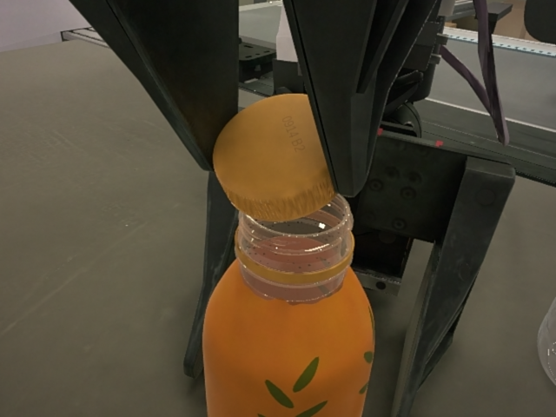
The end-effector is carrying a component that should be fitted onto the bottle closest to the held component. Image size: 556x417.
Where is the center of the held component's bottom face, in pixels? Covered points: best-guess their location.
(286, 166)
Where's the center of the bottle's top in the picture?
(296, 206)
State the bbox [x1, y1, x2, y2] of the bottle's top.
[242, 180, 349, 237]
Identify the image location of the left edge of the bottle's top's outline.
(242, 203)
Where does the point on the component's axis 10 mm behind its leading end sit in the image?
(278, 144)
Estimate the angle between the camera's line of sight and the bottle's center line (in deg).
59 degrees
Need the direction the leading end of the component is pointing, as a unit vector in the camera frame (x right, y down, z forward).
[0.26, 0.56, 0.79]
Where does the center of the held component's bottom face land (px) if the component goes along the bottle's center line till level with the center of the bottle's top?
(284, 204)
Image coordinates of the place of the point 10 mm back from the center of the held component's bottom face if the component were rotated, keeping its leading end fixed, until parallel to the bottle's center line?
(288, 135)
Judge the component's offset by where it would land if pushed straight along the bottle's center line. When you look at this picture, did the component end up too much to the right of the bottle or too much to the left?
left
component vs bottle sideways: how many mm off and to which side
3.7 mm, left
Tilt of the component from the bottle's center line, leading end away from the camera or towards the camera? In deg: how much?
Away, 24 degrees
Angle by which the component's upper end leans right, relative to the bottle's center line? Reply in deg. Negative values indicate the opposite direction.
-15
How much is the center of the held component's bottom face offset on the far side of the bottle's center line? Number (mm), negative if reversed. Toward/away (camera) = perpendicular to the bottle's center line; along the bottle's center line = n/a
0.9
